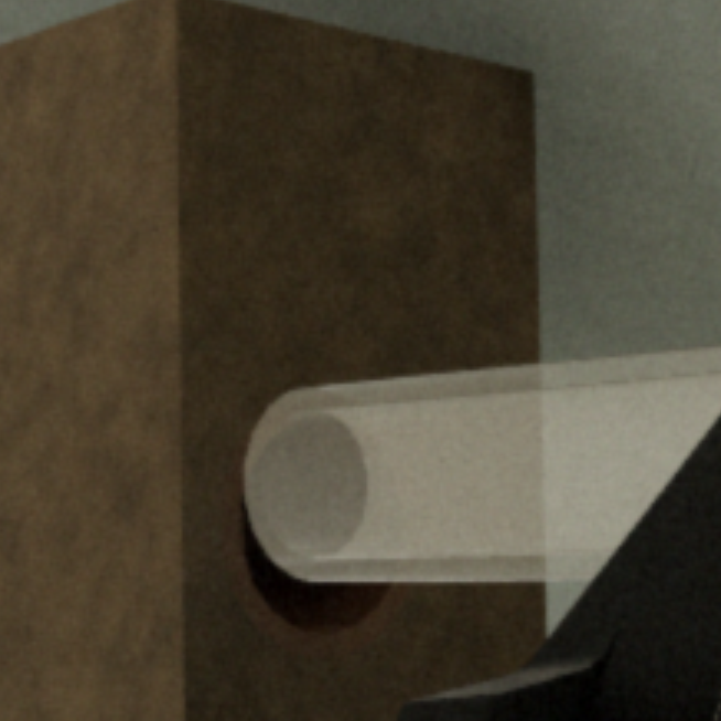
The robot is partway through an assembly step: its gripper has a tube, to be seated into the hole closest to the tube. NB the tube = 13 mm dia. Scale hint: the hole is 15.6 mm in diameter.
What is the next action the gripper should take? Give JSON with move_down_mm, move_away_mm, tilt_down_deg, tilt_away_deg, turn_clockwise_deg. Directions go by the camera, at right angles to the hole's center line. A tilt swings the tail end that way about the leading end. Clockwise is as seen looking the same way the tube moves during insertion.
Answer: {"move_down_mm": 2.8, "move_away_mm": 7.1, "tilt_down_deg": 0, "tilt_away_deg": -3, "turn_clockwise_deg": 0}
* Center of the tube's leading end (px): (315, 483)
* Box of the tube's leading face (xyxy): [244, 388, 382, 581]
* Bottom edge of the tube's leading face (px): (320, 582)
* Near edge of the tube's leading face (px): (243, 486)
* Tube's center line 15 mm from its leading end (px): (488, 474)
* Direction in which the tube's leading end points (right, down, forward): [-0.75, 0.06, 0.66]
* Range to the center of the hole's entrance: 14.1 cm
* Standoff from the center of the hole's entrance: 7.2 mm
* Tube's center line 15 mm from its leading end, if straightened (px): (478, 474)
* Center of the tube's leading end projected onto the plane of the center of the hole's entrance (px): (246, 487)
